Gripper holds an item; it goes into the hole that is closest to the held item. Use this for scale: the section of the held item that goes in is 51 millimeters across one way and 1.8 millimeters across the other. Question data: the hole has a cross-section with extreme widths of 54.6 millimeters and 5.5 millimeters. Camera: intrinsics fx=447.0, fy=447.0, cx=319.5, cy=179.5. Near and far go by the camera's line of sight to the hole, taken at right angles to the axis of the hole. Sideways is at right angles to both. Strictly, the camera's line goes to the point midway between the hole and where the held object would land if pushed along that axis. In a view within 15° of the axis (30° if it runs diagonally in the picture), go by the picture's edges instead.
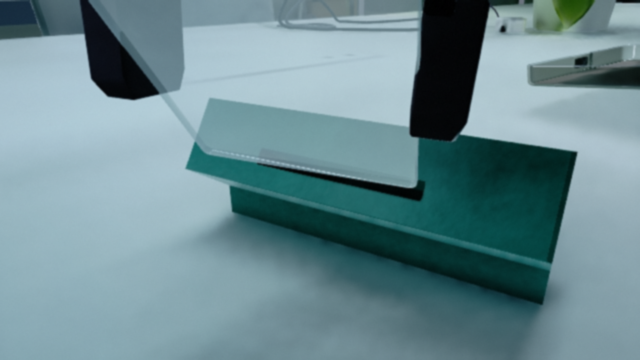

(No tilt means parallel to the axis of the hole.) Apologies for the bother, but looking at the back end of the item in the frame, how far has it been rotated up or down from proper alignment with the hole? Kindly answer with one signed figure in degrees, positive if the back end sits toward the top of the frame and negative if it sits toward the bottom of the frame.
+19°

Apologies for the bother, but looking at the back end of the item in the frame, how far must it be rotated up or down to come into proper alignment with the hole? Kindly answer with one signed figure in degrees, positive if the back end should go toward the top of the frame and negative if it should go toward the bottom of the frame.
-19°

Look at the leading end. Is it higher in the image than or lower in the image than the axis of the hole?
lower

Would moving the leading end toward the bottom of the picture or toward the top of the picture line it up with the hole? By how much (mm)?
up, 2.8 mm

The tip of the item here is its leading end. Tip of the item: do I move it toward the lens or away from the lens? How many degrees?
Toward the lens, 5°

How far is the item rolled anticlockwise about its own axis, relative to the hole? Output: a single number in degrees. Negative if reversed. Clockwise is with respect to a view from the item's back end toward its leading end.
7

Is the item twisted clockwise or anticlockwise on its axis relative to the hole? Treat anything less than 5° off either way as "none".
anticlockwise

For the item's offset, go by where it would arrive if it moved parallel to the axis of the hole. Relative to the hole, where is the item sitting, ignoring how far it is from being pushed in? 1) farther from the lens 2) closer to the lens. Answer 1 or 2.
2

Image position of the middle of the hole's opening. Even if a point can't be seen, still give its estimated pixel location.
(332, 171)

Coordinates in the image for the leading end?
(304, 167)

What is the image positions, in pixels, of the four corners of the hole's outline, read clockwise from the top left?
(261, 147), (426, 181), (421, 201), (256, 163)

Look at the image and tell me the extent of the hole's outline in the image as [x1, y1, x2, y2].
[256, 147, 426, 201]

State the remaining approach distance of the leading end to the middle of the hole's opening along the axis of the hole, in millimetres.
28.0 mm

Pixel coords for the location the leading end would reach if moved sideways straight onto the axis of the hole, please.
(284, 141)

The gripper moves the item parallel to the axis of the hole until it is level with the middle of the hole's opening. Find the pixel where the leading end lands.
(350, 193)

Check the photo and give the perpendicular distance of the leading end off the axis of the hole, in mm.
8.8 mm
